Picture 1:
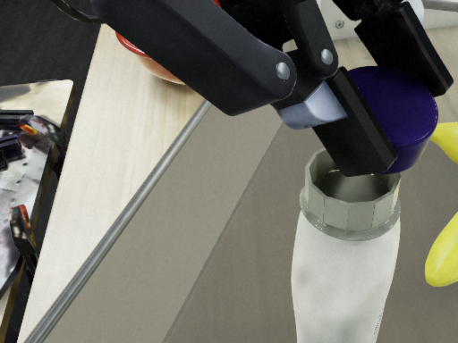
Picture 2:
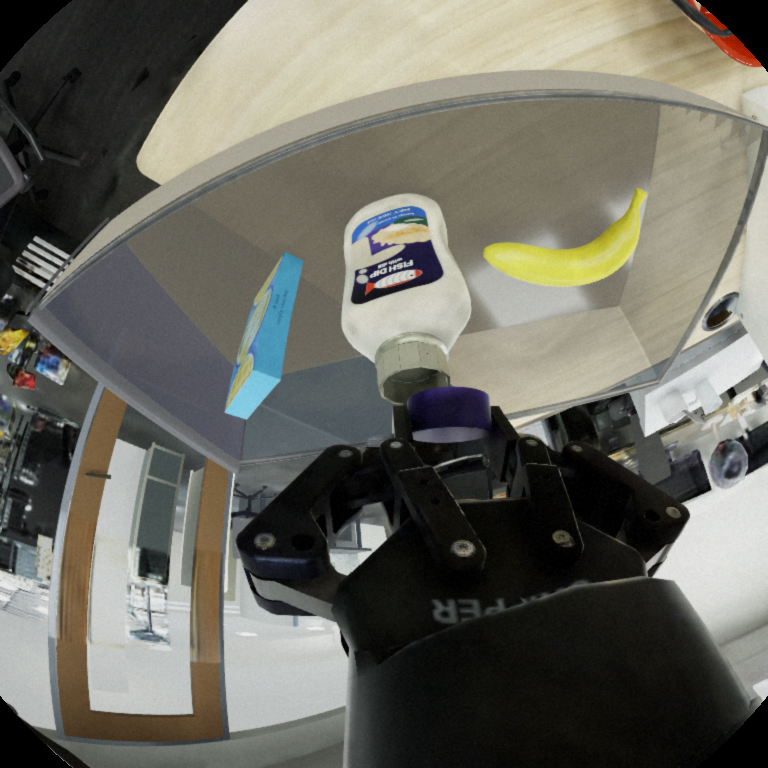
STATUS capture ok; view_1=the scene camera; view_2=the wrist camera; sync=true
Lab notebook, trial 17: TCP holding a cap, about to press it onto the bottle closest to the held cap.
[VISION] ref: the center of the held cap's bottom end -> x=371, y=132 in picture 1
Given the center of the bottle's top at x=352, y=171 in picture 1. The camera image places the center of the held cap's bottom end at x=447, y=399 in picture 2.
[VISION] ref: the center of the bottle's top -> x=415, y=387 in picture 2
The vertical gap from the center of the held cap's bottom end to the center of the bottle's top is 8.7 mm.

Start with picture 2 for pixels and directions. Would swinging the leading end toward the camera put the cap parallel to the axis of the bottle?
no
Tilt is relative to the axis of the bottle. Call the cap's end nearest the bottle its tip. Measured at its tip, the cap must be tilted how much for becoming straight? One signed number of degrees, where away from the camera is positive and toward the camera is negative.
+13°
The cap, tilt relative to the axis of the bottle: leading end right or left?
right
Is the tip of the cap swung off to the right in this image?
Yes.
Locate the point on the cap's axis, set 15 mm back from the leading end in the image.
x=449, y=430
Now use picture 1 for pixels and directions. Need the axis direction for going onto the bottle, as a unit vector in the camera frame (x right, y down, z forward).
[0.09, 0.73, 0.68]
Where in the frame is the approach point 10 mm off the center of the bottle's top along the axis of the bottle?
x=354, y=152
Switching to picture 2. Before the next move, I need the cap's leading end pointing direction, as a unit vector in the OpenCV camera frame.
[0.01, -0.94, 0.33]
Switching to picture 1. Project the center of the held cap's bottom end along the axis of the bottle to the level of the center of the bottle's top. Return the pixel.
x=369, y=149
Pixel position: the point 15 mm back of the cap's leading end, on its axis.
x=382, y=107
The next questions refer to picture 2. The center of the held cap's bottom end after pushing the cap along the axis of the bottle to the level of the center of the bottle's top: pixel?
x=445, y=385
